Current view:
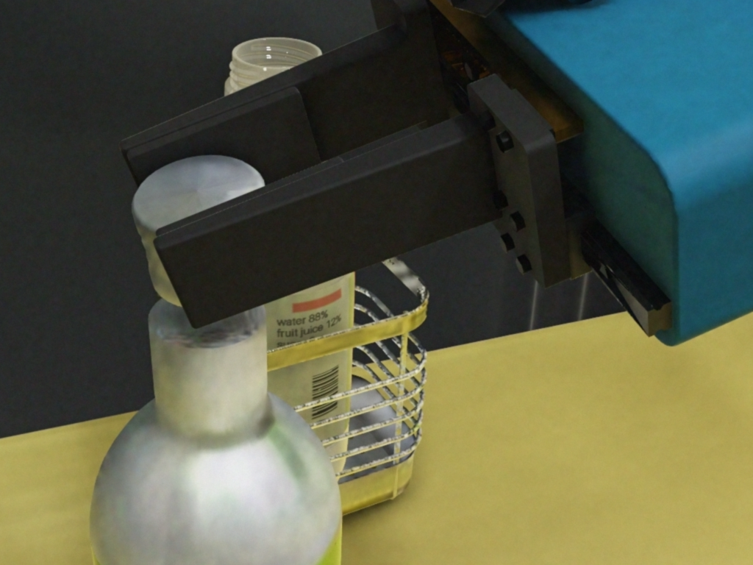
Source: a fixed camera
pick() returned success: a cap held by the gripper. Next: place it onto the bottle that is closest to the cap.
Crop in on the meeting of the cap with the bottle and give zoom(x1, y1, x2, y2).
zoom(80, 150, 320, 390)
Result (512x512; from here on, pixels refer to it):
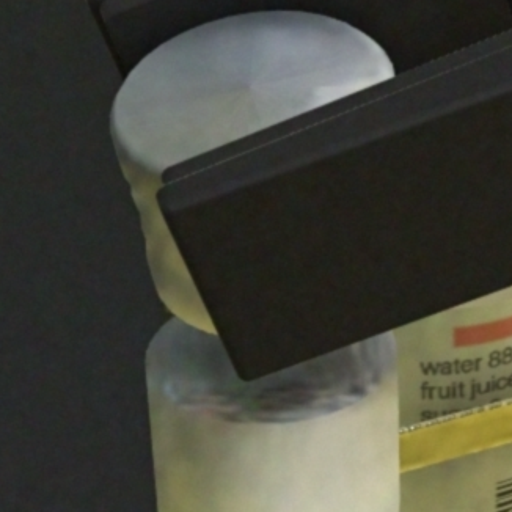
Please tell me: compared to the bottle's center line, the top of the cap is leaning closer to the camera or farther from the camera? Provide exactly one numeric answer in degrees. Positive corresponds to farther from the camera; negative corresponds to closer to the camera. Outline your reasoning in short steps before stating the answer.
If it were straight, the cap would be seen about 59° from end-on
It's seen about 51° from end-on
Its top leans 59 - 51 = 8° closer to the camera, so its leading end points farther from the camera
So: -8
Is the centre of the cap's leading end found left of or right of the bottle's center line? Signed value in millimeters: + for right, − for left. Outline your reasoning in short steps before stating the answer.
Leading end at (289, 256), bottle at (272, 354)
Gap along the axis ≈ 11.0 mm
Pushed straight on, it lands at (293, 341)
Its miss has a component of 22.2 px right
Scale that way ≈ 9.29 px/mm
Offset = 22.2 / 9.29 = 2.4 mm
So: 2.4
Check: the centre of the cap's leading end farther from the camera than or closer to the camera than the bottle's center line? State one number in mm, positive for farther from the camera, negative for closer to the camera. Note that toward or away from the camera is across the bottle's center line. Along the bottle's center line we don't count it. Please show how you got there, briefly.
Leading end at (289, 256), bottle at (272, 354)
Gap along the axis ≈ 11.0 mm
Pushed straight on, it lands at (293, 341)
Its miss has a component of 11.6 px farther from the camera
Scale that way ≈ 5.1 px/mm
Offset = 11.6 / 5.1 = 2.3 mm
So: 2.3
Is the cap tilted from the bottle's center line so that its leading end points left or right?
Right
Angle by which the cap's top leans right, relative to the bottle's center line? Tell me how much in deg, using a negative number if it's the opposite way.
-8
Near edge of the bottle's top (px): (275, 427)
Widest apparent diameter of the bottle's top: 251 px
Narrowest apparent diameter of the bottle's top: 138 px
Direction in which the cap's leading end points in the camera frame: [0.08, 0.75, 0.65]
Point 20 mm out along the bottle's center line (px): (264, 194)
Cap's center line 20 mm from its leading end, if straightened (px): (282, 89)
